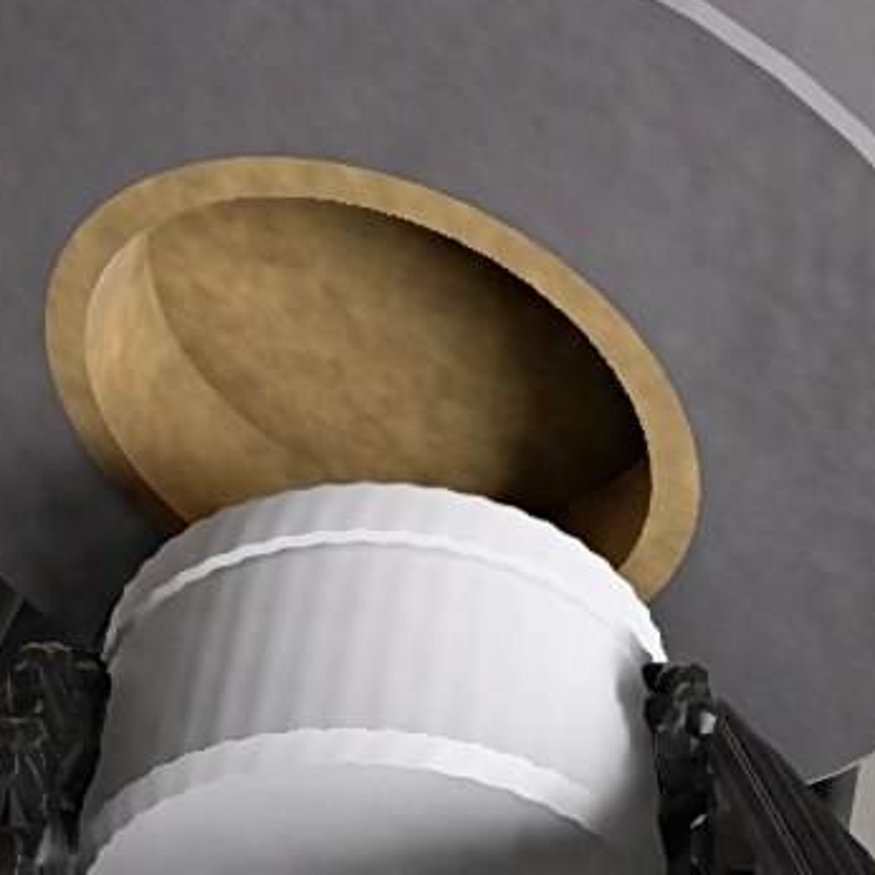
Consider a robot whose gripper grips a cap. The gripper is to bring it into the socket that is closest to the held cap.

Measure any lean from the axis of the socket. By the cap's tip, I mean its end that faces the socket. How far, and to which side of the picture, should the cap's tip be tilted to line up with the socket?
14° to the right

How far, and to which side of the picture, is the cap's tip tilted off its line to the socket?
14° to the left

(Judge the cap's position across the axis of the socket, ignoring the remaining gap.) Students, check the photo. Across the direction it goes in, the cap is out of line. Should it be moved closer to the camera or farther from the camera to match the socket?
Closer

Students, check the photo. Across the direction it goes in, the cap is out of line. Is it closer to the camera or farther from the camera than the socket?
Farther

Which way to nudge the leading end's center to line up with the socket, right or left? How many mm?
Left, 6.5 mm

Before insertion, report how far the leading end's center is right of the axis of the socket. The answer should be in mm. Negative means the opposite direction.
6.5

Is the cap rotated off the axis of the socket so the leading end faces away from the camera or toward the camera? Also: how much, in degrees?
Away, 6°

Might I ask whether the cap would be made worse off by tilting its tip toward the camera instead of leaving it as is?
No

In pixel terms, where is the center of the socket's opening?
(356, 428)

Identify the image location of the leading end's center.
(384, 671)

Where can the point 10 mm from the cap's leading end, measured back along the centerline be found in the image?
(375, 836)

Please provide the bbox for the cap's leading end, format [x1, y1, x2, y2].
[107, 477, 665, 834]

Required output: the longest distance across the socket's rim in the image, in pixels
599 px

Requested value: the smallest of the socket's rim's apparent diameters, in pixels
383 px

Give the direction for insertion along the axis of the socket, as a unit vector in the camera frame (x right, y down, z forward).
[0.32, -0.57, 0.76]

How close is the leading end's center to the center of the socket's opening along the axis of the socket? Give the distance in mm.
9.2 mm

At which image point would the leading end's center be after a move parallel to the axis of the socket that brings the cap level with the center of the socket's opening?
(431, 543)
